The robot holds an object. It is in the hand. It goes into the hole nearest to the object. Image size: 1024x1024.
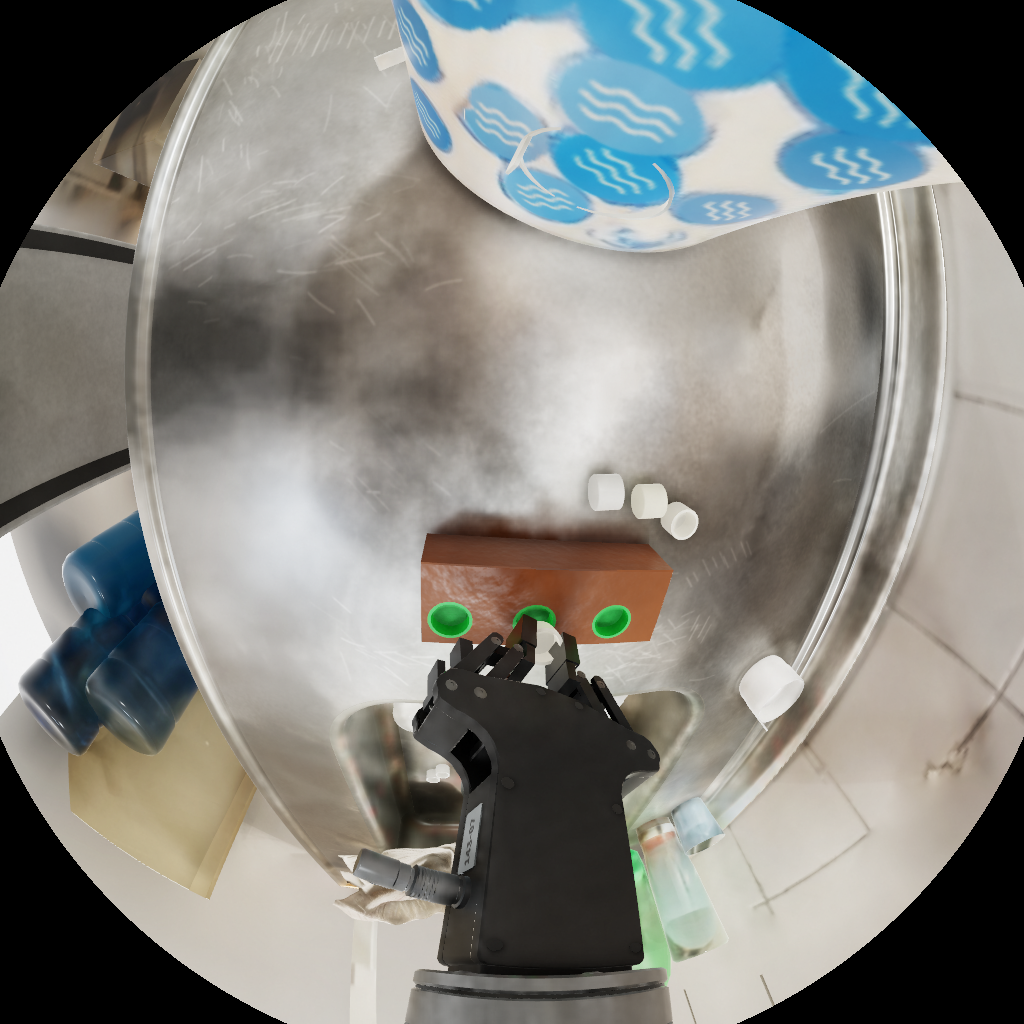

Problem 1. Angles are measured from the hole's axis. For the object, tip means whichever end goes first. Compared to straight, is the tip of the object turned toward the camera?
No
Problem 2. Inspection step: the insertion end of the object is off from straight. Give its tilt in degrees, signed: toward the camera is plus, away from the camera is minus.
-21°
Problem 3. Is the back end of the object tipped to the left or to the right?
right
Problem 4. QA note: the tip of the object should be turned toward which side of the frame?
Right
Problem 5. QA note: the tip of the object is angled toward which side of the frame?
Left
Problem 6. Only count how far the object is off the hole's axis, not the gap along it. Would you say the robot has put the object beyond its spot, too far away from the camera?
Yes
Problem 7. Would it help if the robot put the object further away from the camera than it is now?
No
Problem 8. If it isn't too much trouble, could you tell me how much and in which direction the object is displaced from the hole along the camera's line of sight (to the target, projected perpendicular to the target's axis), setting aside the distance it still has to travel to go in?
3.2 mm away from the camera
